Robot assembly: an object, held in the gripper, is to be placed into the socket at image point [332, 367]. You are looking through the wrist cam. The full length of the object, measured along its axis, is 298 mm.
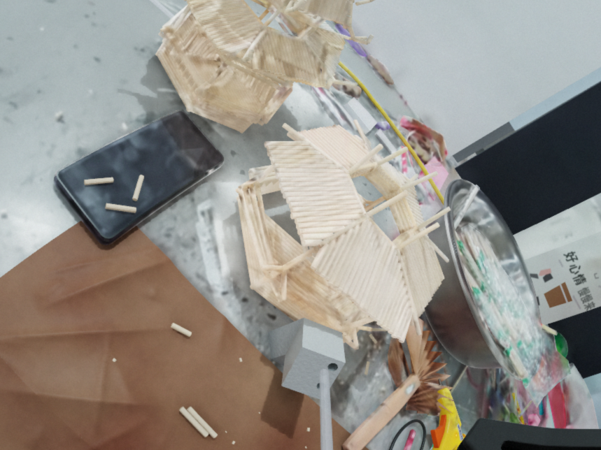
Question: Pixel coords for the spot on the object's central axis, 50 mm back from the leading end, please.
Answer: (325,418)
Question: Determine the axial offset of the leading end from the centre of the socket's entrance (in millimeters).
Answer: 11 mm
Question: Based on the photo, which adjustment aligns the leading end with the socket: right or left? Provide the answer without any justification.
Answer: Right
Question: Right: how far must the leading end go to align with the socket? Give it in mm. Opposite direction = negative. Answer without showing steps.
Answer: 7
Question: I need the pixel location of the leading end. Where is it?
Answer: (324,372)
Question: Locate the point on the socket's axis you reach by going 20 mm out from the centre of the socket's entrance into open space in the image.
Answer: (333,382)
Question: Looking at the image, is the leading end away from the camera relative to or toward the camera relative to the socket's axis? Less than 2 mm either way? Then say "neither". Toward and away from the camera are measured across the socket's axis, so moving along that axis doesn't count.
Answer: Toward
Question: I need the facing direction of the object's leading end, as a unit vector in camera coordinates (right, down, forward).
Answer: [0.03, -0.35, 0.94]
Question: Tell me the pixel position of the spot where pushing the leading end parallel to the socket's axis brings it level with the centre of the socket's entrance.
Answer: (323,363)
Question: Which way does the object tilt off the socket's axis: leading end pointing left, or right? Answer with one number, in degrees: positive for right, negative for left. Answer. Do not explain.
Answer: 0
